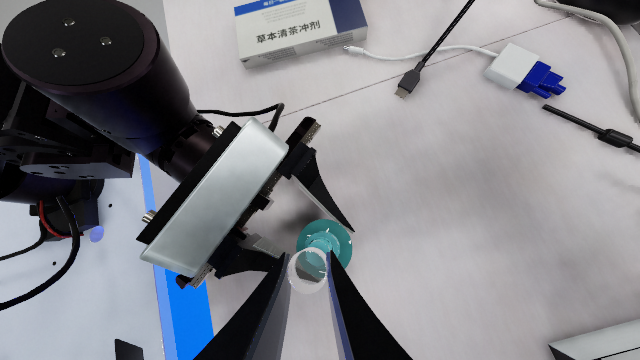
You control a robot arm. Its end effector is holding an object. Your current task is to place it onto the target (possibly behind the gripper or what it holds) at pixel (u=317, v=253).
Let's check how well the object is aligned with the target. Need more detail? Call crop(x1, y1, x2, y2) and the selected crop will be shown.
crop(250, 230, 350, 330)
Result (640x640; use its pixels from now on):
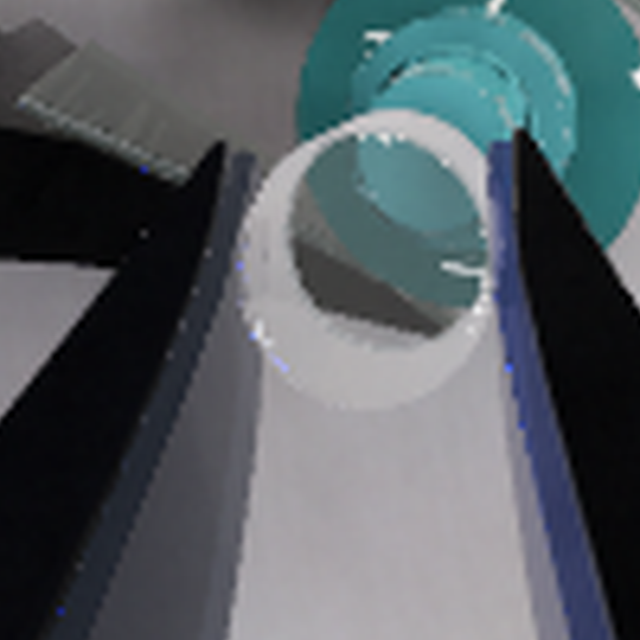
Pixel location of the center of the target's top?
(432, 152)
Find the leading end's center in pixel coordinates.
(394, 228)
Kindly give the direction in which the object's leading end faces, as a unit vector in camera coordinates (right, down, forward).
[0.05, 0.29, 0.96]
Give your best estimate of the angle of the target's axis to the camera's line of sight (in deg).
9°
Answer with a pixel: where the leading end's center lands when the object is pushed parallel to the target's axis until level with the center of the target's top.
(397, 225)
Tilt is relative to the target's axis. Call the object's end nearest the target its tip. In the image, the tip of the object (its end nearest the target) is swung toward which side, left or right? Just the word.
left
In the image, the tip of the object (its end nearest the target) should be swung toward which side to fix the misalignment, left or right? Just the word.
right
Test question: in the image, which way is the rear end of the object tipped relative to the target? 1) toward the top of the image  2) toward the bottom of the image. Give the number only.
1
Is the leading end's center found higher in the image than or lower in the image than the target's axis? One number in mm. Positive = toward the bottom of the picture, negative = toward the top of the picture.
6.4
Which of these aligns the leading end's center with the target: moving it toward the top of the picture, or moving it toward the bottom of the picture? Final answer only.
up
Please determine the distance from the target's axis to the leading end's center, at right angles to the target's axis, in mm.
7.2 mm
